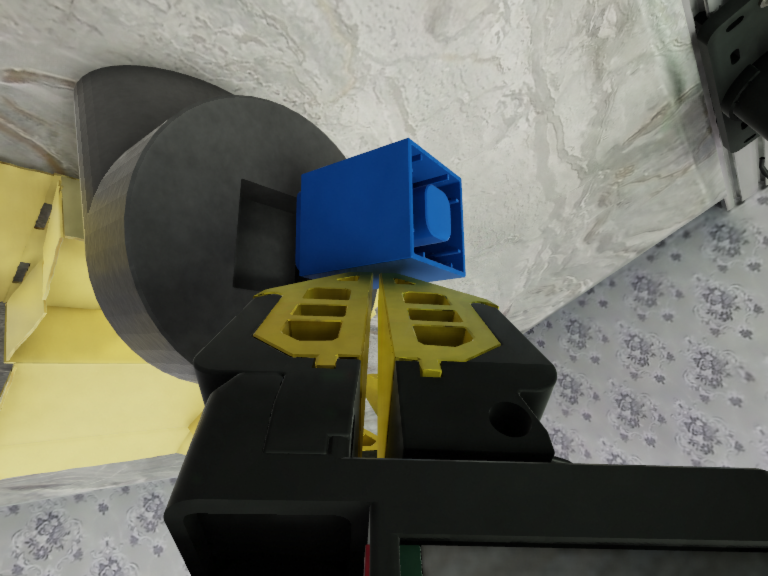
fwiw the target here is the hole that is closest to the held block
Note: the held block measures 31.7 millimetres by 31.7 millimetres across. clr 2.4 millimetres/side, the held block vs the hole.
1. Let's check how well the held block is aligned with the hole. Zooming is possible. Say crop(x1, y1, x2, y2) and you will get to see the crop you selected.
crop(200, 50, 570, 420)
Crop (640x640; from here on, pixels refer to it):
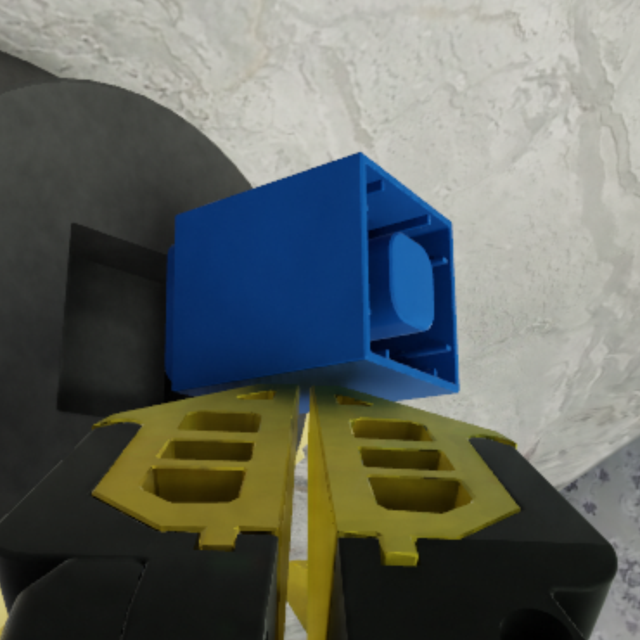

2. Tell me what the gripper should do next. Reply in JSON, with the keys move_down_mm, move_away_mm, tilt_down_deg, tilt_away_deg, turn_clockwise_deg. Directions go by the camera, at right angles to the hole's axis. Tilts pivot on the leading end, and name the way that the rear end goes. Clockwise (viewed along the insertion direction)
{"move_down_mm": -1.7, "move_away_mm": -2.3, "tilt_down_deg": 0, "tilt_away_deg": -7, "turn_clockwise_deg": 1}
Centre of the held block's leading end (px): (214, 326)
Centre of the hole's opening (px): (144, 334)
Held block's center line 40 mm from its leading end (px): (399, 285)
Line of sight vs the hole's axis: 37°
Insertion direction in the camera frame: [-0.75, 0.08, 0.66]
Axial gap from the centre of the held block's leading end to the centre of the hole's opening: 18.7 mm
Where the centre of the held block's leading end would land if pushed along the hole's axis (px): (155, 340)
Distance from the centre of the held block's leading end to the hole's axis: 2.8 mm
